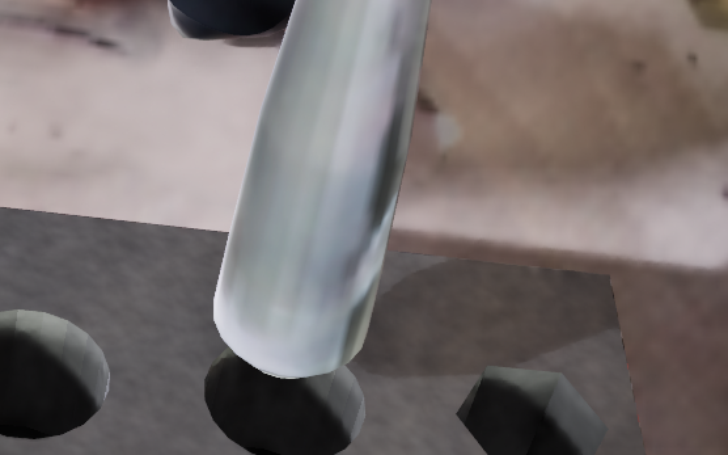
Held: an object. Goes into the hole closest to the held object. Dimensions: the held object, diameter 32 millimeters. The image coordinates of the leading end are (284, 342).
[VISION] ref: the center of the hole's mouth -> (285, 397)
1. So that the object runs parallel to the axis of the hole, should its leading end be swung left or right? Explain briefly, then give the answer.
Leading end at (284, 342)
50 mm back along its center line: (324, 172)
If it were straight, that would be at (333, 171)
The difference has a component of 7.8 px left
At about 5.21 px/mm, that's 7.8 / 5.21 = 1.5 mm
Its tail end leans asin(1.5 / 50) = 2° that way, so its leading end points right
=> Left
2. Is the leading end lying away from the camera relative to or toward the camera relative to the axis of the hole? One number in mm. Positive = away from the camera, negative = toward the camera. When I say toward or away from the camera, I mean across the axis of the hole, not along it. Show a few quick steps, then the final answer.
Leading end at (284, 342), hole at (285, 397)
Gap along the axis ≈ 13.1 mm
Pushed straight in, it lands at (272, 383)
Its miss has a component of 10.5 px away from the camera
Scale that way ≈ 3.53 px/mm
Offset = 10.5 / 3.53 = 3.0 mm
=> 3.0
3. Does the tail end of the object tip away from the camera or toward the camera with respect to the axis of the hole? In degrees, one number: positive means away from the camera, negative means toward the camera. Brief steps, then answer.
Leading end at (284, 342)
50 mm back along its center line: (324, 172)
If it were straight, that would be at (333, 171)
The difference has a component of 4.1 px toward the camera
At about 3.49 px/mm, that's 4.1 / 3.49 = 1.2 mm
Its tail end leans asin(1.2 / 50) = 1° that way, so its leading end points away from the camera
=> -1
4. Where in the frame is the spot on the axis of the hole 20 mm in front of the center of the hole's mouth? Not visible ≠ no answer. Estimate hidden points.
(303, 335)
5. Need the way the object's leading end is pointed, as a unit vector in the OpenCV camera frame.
[-0.17, 0.70, 0.69]
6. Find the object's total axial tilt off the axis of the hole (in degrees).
2 degrees
